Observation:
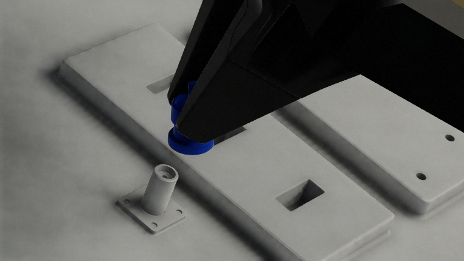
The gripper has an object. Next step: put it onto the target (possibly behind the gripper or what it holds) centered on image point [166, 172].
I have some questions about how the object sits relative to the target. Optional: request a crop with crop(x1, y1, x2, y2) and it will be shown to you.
crop(100, 40, 280, 220)
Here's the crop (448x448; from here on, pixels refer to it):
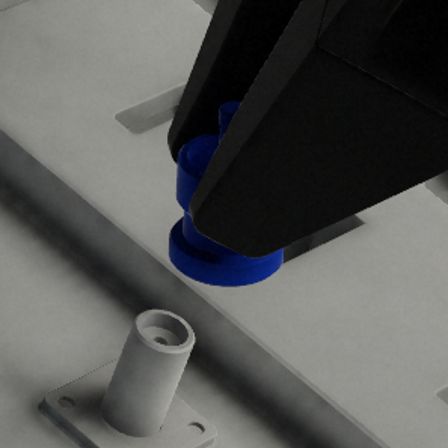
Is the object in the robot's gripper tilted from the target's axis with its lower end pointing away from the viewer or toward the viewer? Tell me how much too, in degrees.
Toward, 3°
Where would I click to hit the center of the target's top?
[165, 329]
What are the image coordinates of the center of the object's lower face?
[225, 257]
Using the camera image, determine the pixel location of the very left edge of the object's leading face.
[169, 249]
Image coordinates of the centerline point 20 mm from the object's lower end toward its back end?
[233, 121]
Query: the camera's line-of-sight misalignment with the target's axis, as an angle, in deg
52°
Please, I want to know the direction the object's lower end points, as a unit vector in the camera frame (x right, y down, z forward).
[-0.06, 0.85, 0.52]
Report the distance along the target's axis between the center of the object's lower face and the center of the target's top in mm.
14 mm
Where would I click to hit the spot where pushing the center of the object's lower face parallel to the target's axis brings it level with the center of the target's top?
[192, 341]
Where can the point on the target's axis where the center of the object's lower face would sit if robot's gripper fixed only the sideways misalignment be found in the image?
[198, 246]
